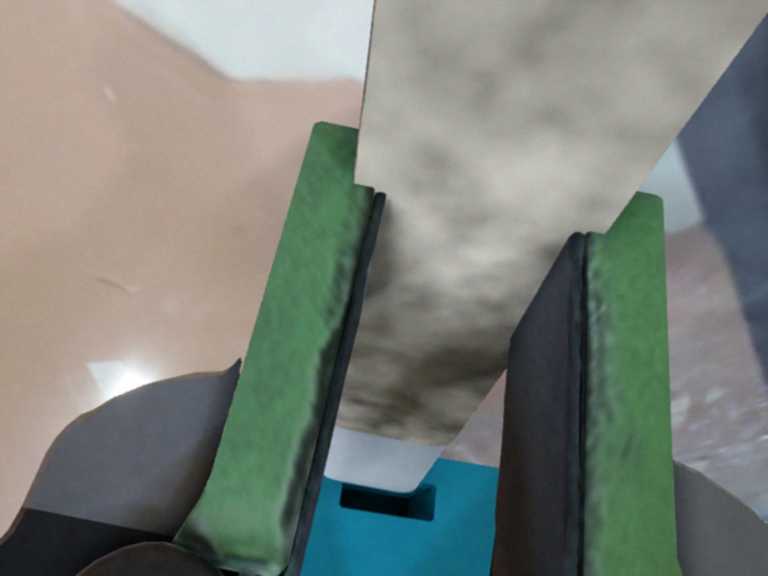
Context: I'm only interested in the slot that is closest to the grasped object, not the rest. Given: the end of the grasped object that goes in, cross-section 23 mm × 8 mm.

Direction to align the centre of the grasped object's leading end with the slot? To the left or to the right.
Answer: Right

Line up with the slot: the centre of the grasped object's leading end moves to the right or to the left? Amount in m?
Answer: Right, 0.006 m

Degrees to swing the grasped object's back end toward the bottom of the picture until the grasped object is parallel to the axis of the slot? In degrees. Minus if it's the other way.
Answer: 6

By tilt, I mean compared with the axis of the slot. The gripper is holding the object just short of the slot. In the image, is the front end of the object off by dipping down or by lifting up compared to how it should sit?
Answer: down

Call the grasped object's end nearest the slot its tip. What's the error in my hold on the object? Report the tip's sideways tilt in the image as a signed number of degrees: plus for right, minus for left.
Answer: 3°

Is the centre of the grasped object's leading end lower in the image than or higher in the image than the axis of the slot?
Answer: Higher

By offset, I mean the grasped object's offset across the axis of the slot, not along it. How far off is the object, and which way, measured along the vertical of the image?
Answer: 6 mm toward the top

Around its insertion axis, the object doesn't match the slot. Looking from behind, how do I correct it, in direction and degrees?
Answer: Counter-clockwise by 2°
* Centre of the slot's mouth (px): [388, 495]
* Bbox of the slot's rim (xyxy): [338, 469, 436, 522]
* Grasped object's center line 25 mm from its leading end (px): [380, 439]
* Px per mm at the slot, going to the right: 3.9
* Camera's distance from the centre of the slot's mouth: 16.0 cm
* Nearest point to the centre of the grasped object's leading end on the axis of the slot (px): [391, 494]
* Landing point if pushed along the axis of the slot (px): [366, 472]
